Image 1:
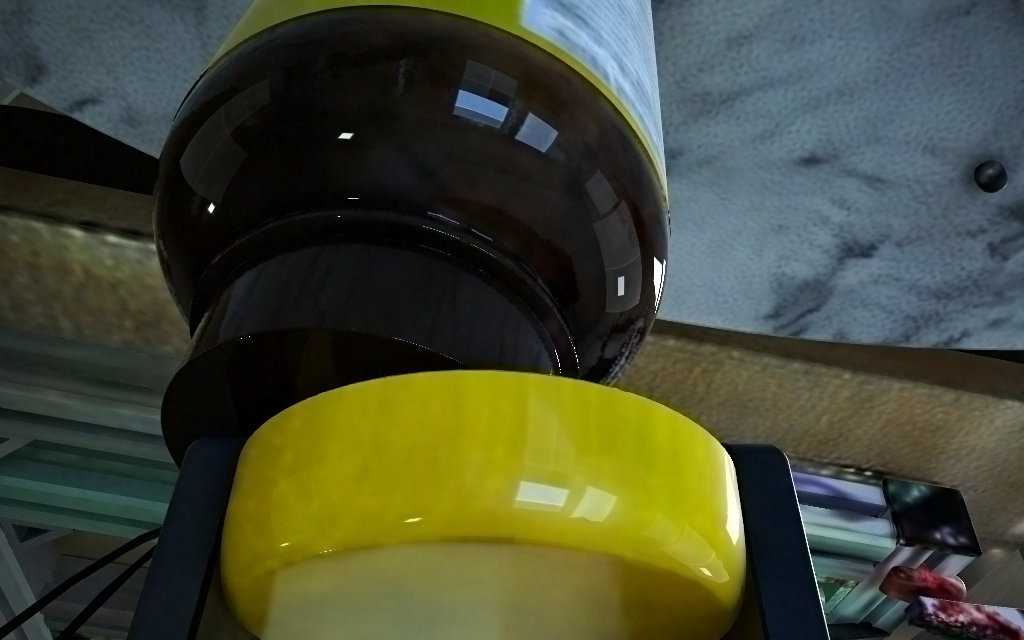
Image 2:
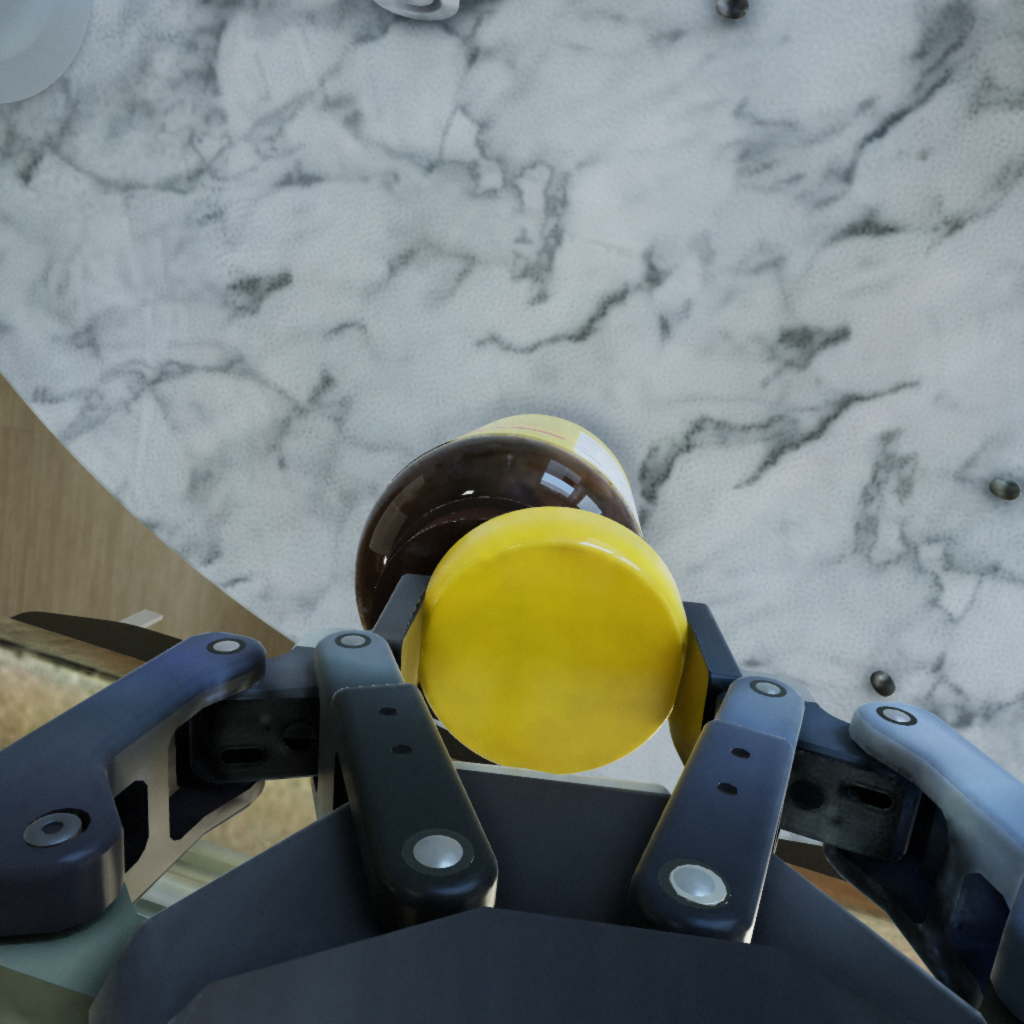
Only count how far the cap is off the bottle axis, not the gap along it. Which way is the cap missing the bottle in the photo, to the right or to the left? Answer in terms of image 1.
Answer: It's missing it to the right.

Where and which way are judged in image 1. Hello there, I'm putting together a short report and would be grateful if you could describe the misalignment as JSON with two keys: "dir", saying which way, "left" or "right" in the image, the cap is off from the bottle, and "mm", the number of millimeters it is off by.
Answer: {"dir": "right", "mm": 16.0}

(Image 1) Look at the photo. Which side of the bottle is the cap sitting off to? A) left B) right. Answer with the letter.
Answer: B

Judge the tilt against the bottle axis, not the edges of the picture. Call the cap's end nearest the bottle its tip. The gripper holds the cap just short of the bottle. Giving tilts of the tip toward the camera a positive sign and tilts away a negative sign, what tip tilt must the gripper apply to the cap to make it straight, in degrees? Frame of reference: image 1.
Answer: -9°

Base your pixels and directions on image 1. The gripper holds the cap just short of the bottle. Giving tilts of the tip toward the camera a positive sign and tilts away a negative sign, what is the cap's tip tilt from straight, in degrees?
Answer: +9°

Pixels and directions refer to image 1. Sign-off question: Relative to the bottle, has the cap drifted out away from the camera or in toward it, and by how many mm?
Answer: In toward the camera, 6.2 mm

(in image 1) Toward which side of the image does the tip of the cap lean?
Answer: Left

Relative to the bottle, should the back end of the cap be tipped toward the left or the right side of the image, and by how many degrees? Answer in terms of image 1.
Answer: Toward the left side, 6 degrees
